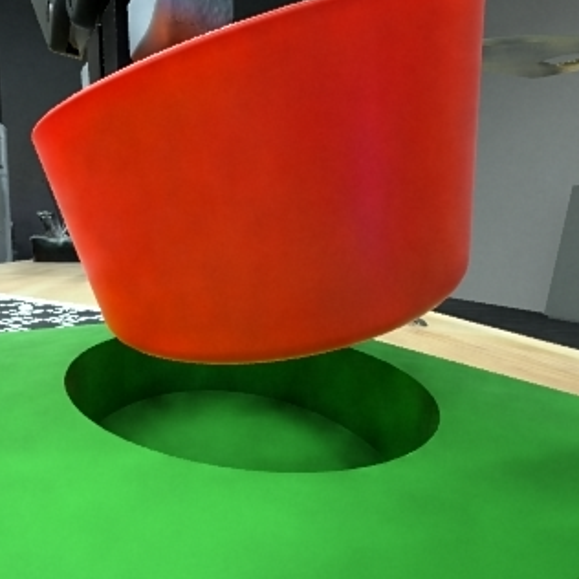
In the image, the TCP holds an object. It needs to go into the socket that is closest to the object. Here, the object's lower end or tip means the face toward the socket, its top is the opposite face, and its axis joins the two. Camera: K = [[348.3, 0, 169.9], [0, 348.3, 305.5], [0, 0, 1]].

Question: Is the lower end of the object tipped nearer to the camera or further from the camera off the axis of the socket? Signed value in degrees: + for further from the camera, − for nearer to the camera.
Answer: 14
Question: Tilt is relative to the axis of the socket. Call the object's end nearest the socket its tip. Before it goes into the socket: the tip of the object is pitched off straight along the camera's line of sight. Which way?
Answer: Away from the lens
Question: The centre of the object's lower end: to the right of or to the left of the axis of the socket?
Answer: right
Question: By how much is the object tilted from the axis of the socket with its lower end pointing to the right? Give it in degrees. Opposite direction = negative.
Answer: 13
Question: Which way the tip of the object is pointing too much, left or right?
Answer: It points too much to the right.
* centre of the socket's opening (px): [235, 365]
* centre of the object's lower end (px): [260, 282]
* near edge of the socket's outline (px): [220, 467]
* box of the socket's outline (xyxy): [64, 326, 439, 472]
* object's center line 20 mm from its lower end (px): [242, 176]
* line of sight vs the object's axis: 70 deg
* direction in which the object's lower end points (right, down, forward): [0.25, 0.90, 0.36]
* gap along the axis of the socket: 16.8 mm
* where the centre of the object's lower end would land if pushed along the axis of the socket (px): [255, 363]
